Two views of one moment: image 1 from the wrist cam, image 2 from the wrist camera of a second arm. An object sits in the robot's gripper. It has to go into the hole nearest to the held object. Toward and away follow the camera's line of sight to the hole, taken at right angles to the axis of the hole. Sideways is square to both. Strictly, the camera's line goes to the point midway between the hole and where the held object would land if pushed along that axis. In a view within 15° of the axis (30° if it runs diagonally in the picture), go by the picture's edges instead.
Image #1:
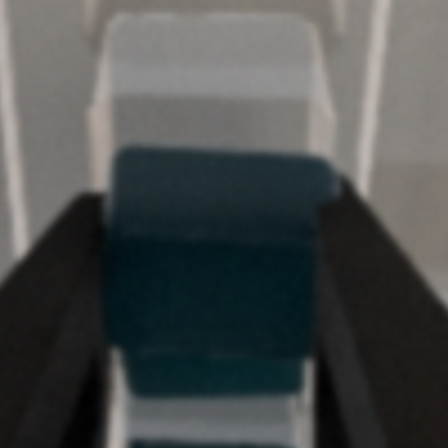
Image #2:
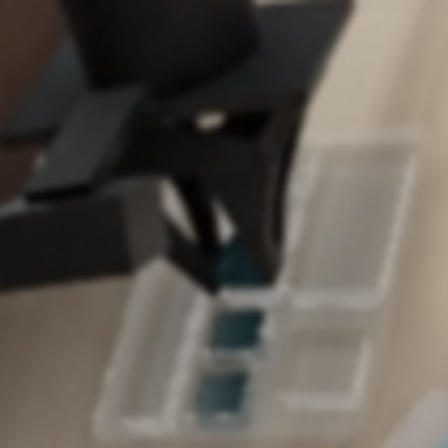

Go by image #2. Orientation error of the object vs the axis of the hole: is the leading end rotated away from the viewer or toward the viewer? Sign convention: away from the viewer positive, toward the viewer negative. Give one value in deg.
2
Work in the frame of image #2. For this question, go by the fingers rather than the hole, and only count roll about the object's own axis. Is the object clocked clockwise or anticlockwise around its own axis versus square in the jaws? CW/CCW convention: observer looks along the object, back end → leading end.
clockwise
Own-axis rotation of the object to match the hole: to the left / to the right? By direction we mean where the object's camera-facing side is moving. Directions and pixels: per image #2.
right
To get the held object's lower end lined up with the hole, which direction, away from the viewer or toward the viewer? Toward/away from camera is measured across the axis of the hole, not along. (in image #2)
away
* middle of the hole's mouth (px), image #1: (210, 184)
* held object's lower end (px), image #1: (215, 208)
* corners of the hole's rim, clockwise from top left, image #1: (88, 95), (339, 101), (323, 266), (95, 259)
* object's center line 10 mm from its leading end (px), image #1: (217, 302)
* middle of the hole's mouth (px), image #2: (251, 267)
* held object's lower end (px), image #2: (251, 269)
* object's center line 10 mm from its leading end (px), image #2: (243, 254)
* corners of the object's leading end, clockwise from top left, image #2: (234, 248), (283, 248), (268, 291), (218, 290)
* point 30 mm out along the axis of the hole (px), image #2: (229, 217)
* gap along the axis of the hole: 1 mm
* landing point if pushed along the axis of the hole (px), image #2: (251, 271)
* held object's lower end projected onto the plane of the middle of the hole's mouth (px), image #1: (215, 198)
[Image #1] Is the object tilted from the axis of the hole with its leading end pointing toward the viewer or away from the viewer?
toward
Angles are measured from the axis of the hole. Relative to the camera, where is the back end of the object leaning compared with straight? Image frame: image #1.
Away from the camera
